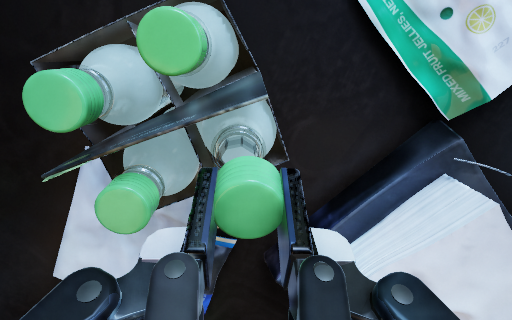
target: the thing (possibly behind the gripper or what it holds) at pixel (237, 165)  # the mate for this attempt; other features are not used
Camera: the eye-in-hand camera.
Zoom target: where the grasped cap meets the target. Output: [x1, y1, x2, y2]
[180, 110, 320, 250]
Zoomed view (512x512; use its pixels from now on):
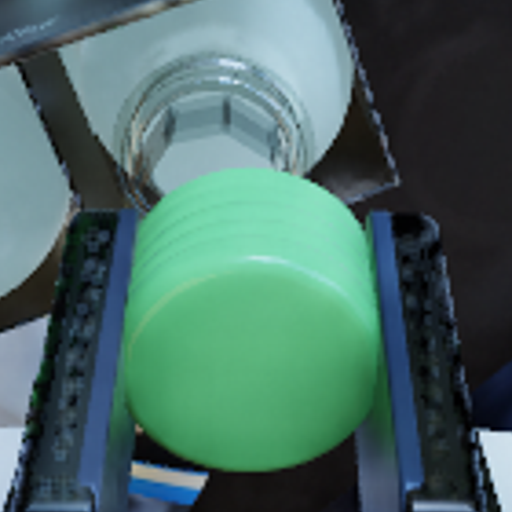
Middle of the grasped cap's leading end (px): (249, 269)
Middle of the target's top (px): (212, 201)
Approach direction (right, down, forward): [-0.04, -0.32, 0.95]
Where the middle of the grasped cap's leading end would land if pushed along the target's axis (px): (247, 203)
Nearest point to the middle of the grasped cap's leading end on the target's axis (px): (208, 268)
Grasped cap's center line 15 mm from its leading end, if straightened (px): (252, 333)
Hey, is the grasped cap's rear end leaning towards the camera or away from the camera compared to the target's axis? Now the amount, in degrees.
Away, 10 degrees
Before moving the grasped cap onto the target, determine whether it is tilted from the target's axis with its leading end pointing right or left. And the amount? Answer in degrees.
Right, 1 degree
